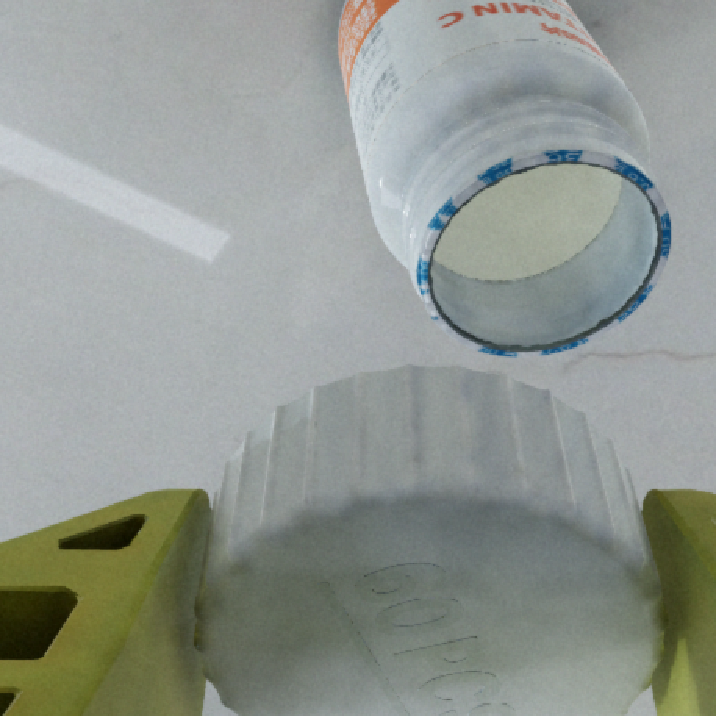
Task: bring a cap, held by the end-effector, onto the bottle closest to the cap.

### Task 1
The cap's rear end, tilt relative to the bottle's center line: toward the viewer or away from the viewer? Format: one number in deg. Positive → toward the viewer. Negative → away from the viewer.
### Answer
7
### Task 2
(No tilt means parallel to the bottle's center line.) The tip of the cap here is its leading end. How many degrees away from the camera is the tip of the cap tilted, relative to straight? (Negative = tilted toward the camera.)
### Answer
7°
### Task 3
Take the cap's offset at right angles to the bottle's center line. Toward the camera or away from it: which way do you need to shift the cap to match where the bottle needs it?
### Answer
Away
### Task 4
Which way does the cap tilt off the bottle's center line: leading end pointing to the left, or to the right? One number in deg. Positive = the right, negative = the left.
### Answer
6
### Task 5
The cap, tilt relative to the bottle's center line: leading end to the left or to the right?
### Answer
right
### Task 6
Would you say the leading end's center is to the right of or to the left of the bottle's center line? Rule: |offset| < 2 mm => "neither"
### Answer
left
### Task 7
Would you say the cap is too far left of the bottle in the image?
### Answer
Yes
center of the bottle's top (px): (545,264)
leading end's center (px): (422,525)
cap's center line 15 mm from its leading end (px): (428,655)
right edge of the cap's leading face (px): (633,482)
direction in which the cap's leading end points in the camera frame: [0.02, -0.56, 0.83]
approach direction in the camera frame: [-0.11, -0.62, 0.77]
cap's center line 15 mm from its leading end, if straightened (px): (450,662)
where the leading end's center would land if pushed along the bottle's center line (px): (371,267)
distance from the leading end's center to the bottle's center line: 24.2 mm
